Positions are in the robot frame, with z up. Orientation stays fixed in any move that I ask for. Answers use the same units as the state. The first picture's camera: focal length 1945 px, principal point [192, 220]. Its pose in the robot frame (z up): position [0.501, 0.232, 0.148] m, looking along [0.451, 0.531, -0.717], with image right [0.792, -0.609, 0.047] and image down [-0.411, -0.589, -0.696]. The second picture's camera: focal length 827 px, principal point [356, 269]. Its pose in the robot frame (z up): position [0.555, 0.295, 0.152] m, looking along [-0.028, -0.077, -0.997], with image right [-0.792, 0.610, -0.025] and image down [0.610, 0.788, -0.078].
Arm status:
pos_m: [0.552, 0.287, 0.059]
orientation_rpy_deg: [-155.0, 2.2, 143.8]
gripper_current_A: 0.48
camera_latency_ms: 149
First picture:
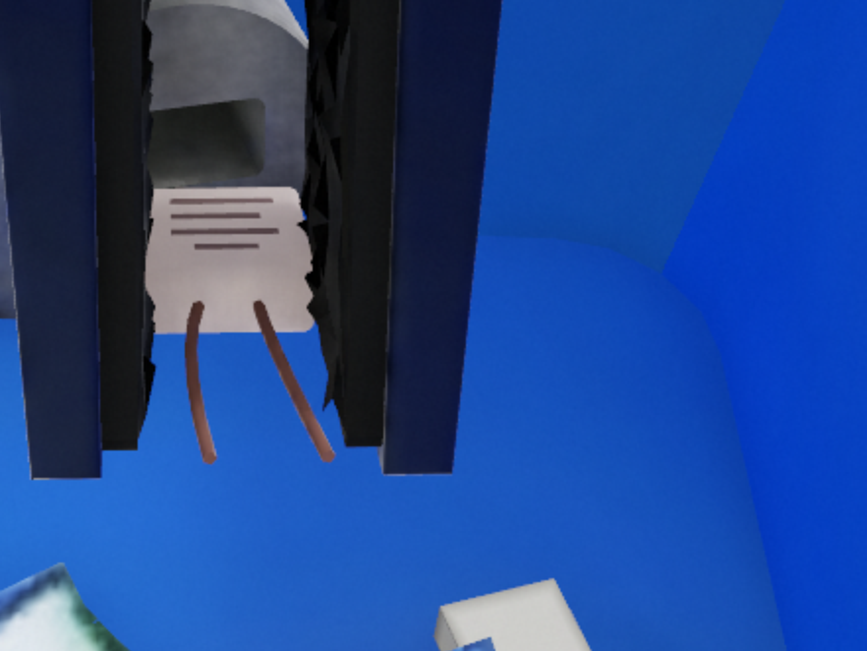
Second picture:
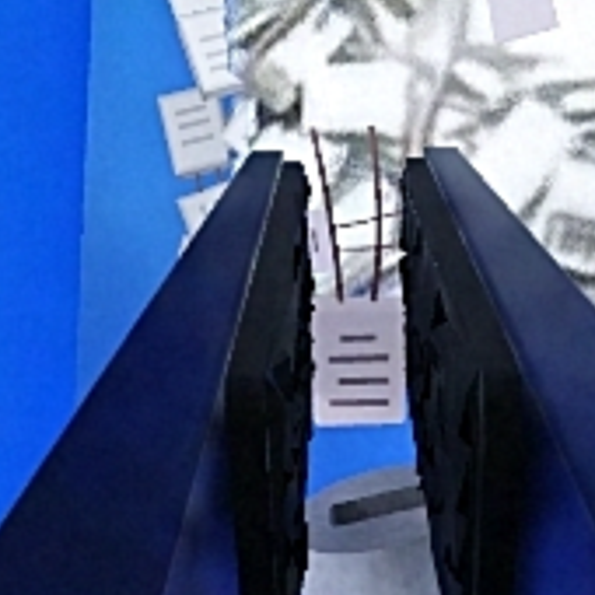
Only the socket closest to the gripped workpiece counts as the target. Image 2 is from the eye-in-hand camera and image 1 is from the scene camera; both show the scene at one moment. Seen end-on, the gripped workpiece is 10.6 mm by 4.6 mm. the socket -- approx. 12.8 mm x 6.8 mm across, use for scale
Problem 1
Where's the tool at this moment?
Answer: [0.552, 0.287, 0.059]
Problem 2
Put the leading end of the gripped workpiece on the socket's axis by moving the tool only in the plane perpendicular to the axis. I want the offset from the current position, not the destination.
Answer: [0.000, 0.000, -0.002]
